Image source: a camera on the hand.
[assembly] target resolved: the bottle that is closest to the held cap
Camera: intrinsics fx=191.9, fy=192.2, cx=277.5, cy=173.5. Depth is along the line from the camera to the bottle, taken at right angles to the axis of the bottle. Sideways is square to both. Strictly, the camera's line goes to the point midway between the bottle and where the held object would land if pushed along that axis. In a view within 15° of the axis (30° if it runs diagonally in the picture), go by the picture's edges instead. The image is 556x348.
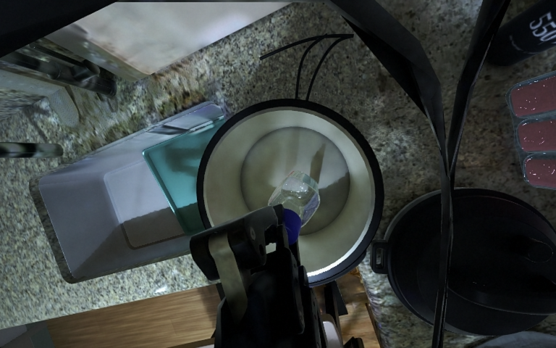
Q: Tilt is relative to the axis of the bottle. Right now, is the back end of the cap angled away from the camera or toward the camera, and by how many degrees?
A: Away from the camera, 22 degrees

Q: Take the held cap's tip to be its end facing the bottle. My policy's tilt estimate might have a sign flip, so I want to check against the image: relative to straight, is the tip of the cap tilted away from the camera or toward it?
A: The tip is tilted toward the camera.

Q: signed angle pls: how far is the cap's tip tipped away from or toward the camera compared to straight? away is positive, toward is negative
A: -22°
